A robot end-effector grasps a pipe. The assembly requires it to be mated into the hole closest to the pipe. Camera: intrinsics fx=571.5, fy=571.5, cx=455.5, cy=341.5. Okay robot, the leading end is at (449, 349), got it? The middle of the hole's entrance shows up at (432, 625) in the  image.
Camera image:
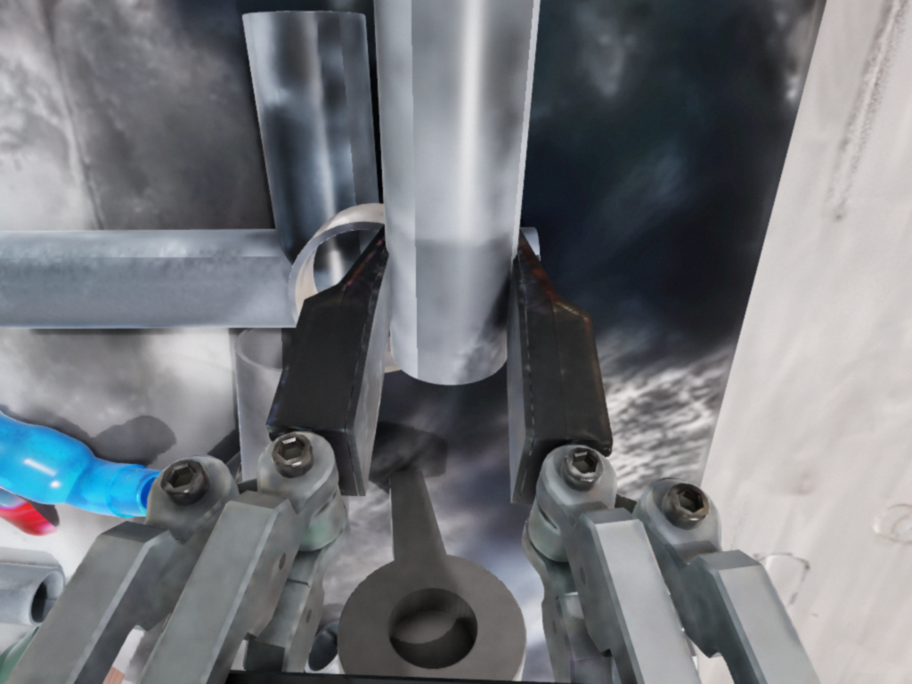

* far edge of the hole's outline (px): (435, 588)
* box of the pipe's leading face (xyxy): [391, 318, 507, 385]
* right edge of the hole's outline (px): (477, 627)
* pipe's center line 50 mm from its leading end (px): (454, 123)
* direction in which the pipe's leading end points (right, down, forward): [-0.02, 0.83, 0.56]
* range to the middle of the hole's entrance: 19.8 cm
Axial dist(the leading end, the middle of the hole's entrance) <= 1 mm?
no
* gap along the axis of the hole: 98.1 mm
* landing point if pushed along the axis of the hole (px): (433, 630)
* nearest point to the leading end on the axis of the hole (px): (448, 345)
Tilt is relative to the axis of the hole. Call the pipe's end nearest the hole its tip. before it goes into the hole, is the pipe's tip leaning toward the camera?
no
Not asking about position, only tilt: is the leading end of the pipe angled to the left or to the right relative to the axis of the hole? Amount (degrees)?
right, 2 degrees
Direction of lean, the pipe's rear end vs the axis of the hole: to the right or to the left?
left
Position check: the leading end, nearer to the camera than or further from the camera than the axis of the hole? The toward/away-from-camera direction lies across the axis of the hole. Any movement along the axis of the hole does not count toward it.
nearer
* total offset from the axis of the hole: 1.8 mm
